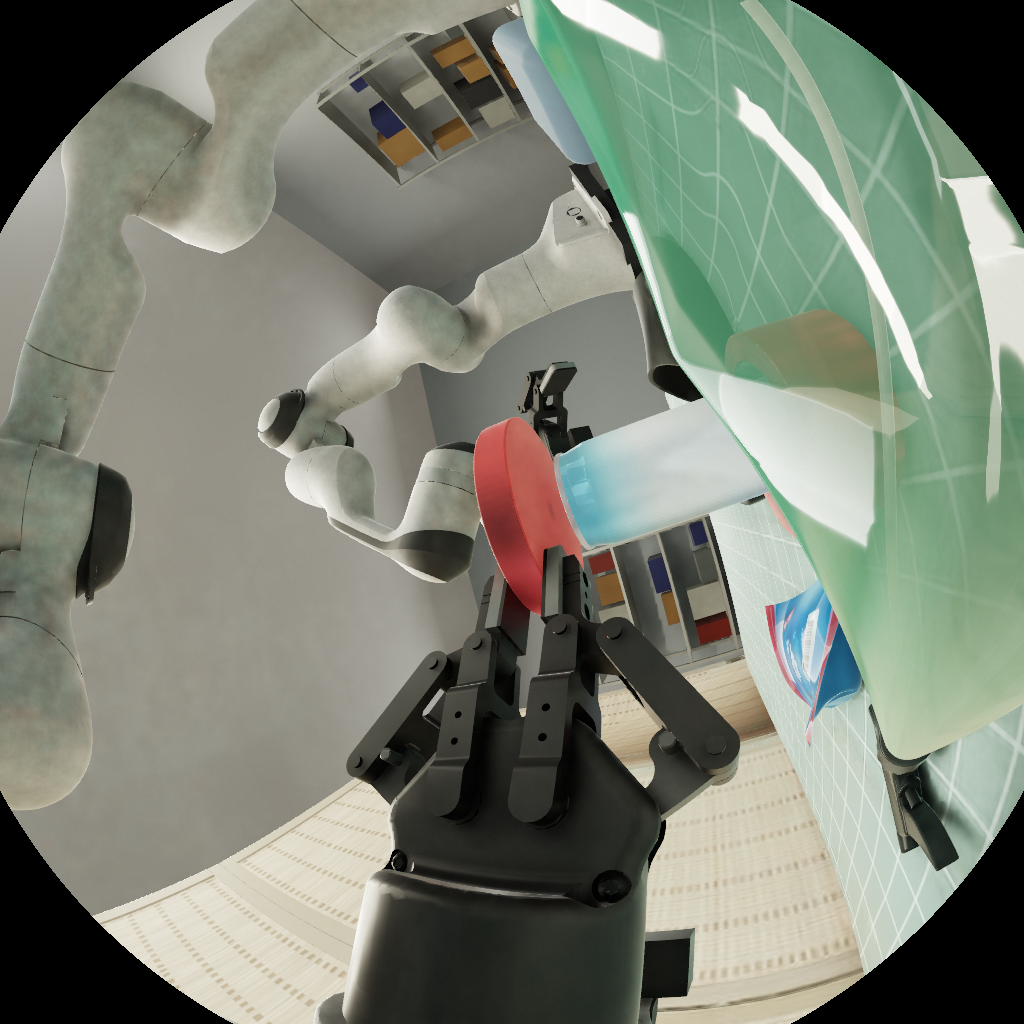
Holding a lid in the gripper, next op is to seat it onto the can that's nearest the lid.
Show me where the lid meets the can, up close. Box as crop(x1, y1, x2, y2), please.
crop(360, 360, 630, 630)
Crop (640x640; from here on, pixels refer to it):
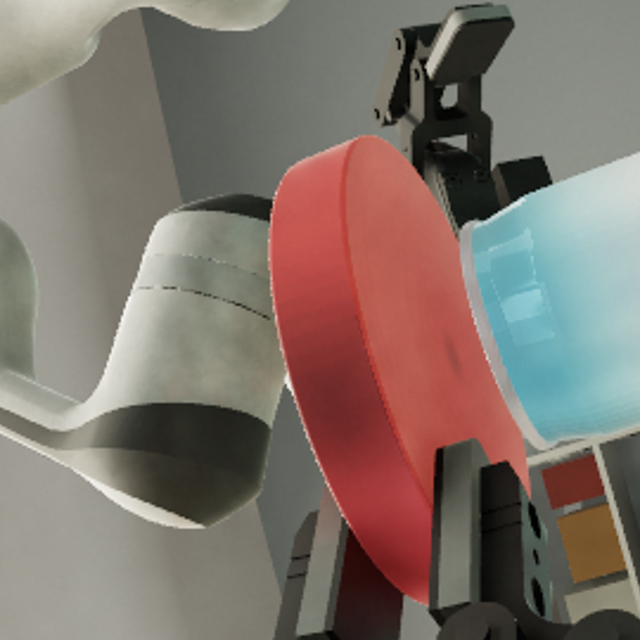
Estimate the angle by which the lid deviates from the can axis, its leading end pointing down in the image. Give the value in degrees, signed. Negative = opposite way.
1.0
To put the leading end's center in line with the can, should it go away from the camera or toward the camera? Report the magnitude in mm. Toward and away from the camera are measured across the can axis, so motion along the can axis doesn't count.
Can't tell exactly from this view: probably between 2.0 mm away and 13.0 mm away. A closer look or another angle would help.
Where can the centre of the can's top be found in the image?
[507, 335]
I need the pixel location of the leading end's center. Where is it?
[453, 357]
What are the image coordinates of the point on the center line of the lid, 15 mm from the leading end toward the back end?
[387, 378]
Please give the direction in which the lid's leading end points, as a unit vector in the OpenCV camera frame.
[0.89, -0.30, -0.34]
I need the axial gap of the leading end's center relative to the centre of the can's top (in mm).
10.9 mm
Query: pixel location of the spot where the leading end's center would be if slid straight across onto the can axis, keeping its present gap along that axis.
[458, 352]
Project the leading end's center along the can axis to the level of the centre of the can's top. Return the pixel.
[503, 340]
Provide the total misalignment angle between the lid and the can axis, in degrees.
1.1°
